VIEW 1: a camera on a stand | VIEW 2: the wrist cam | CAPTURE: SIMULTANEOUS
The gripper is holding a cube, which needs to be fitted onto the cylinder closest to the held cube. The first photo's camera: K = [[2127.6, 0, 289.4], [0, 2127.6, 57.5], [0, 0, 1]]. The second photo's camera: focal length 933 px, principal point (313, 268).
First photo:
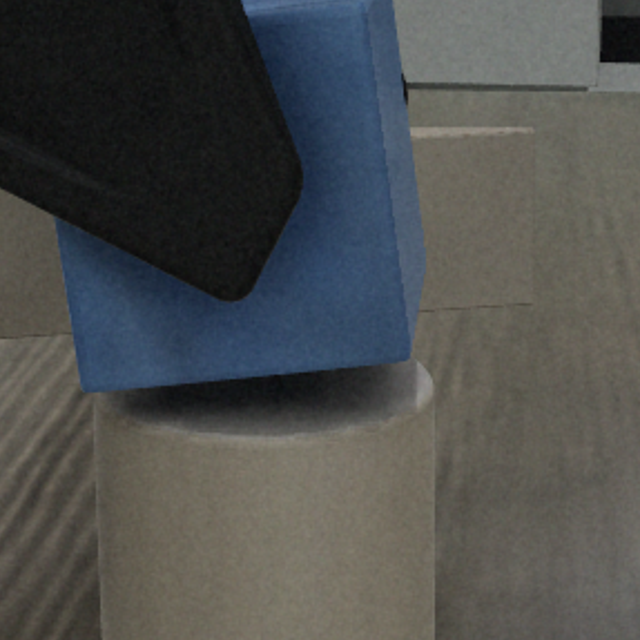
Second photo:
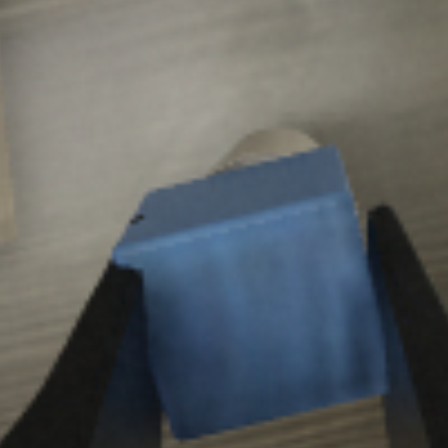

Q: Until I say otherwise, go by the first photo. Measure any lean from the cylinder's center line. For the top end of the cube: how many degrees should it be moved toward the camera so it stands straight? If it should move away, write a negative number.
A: +2°

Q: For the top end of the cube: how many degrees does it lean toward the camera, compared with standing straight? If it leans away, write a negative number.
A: -2°
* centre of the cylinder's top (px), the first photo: (264, 374)
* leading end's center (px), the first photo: (265, 326)
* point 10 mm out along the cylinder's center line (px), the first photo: (263, 264)
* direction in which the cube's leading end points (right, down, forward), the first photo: [0.13, 0.98, 0.15]
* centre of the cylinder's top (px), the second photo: (269, 246)
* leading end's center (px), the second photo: (264, 251)
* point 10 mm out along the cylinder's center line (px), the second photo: (267, 257)
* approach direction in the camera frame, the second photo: [-0.02, -0.19, 0.98]
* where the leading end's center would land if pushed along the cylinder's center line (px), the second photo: (264, 247)
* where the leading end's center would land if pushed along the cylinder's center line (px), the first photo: (266, 372)

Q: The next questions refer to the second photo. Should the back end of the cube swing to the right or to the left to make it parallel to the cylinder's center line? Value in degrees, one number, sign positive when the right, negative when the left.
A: 0

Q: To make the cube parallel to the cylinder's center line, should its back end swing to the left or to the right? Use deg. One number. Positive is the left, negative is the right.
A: 0
